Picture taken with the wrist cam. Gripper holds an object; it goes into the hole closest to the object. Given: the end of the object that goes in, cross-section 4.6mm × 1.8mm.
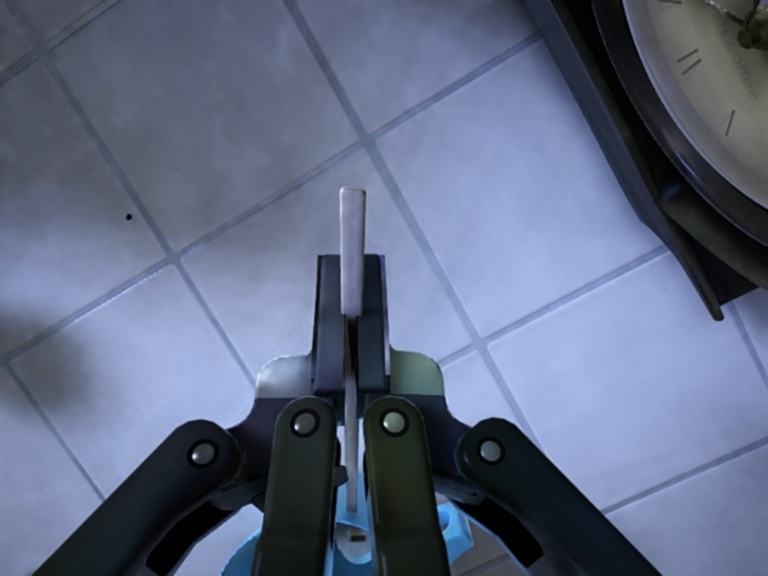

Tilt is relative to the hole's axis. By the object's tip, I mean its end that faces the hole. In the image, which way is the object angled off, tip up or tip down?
Tip down

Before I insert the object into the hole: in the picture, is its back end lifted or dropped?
Lifted

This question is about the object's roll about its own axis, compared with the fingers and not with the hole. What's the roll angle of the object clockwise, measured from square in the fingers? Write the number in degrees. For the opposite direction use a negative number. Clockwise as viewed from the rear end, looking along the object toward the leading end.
+8

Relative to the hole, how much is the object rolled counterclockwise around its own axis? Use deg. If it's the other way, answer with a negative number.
-8

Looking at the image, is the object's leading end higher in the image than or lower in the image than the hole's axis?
higher

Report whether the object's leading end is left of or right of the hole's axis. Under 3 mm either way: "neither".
neither

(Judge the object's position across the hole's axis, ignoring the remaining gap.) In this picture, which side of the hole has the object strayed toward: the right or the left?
It has strayed toward the left.

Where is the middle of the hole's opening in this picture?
(356, 535)

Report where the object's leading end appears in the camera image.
(351, 511)

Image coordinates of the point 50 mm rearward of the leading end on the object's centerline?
(351, 465)

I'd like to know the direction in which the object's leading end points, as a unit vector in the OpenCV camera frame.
[-0.05, 0.64, 0.77]

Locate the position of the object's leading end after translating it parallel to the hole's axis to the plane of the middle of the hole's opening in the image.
(354, 520)

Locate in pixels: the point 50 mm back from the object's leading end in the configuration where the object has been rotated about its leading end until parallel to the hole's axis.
(341, 484)
